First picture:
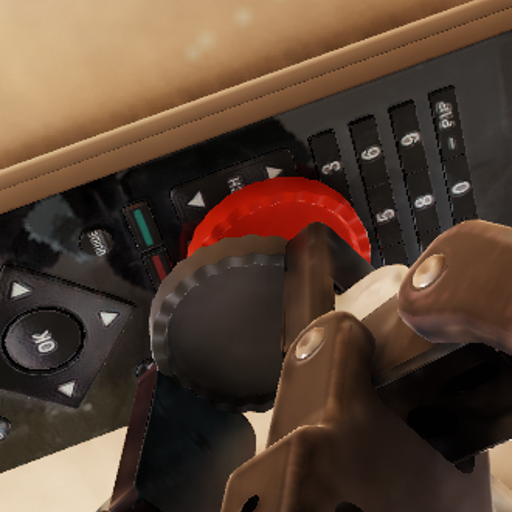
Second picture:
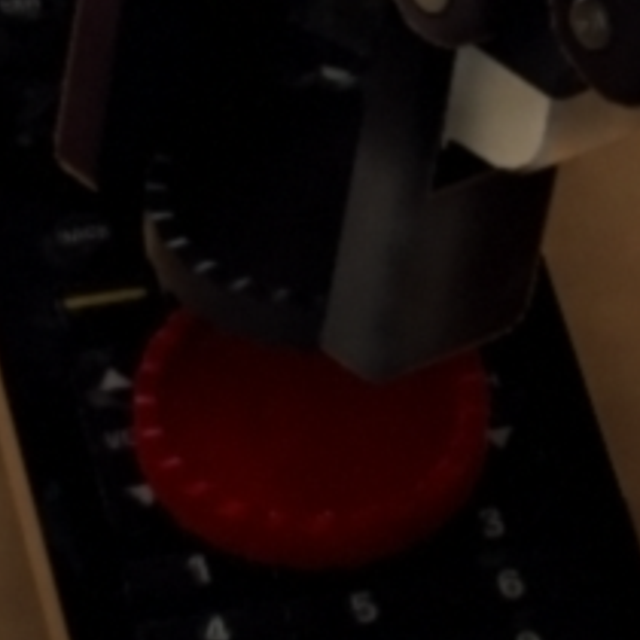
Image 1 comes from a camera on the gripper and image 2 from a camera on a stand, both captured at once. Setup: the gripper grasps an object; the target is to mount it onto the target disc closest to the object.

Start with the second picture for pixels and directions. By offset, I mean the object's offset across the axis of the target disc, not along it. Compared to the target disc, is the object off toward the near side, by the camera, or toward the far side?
Toward the far side, 9 mm.
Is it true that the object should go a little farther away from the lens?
No
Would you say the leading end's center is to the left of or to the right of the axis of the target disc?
right
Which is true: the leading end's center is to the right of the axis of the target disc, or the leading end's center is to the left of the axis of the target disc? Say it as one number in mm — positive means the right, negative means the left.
1
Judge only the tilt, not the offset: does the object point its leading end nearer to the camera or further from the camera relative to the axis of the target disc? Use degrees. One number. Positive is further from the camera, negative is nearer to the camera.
-7
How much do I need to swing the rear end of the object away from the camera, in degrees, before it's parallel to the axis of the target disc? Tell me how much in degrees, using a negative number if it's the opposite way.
-7
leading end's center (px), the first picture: [248, 315]
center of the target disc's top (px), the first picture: [283, 273]
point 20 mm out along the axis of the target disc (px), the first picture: [315, 340]
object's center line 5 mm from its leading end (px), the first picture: [251, 334]
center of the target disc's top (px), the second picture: [312, 393]
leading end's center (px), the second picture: [323, 238]
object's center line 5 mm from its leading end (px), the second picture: [324, 197]
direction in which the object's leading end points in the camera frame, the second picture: [-0.03, 0.73, 0.68]
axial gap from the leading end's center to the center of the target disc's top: 11 mm
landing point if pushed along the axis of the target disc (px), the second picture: [321, 320]
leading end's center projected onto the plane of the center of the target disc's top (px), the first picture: [233, 277]
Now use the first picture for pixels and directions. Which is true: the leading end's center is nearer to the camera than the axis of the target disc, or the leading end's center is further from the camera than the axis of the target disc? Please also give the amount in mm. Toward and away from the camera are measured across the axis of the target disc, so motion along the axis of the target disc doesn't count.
nearer, 3 mm
